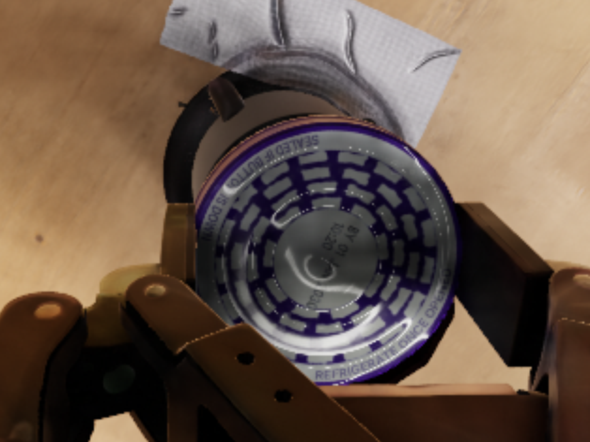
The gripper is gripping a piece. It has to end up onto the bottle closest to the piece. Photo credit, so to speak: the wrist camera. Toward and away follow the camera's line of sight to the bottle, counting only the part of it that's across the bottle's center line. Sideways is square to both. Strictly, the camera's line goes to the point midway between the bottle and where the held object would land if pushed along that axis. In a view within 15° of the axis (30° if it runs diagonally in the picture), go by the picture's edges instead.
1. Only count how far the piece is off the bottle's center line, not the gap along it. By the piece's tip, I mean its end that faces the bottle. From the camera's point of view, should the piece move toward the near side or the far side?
Toward the far side.

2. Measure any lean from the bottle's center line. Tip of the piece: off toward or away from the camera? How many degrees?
Away, 4°

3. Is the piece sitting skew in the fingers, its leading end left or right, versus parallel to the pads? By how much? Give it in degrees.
0 degrees

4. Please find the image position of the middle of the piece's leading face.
(319, 250)

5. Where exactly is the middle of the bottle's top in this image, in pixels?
(344, 303)

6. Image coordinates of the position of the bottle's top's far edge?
(388, 391)

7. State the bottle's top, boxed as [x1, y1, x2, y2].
[233, 197, 454, 400]

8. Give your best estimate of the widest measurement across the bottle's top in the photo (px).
226

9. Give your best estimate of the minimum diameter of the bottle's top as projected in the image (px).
199

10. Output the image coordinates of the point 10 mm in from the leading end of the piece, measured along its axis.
(327, 263)

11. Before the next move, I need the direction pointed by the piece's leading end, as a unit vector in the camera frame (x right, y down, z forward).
[-0.02, -0.20, 0.98]

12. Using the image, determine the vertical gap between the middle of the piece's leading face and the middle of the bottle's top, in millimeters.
8
